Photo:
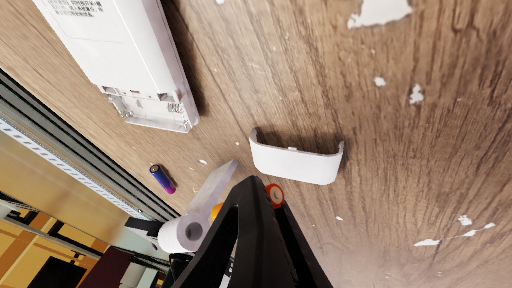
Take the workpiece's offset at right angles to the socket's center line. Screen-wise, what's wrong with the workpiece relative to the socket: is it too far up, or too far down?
It's too far up on the screen.

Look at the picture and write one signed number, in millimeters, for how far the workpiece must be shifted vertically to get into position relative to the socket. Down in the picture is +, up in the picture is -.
+5.9 mm

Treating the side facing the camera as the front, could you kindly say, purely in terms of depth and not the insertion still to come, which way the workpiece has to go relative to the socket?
Toward the front

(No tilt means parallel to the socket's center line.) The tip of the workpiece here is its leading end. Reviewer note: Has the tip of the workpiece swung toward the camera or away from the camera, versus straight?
The tip has swung 6° toward the camera.
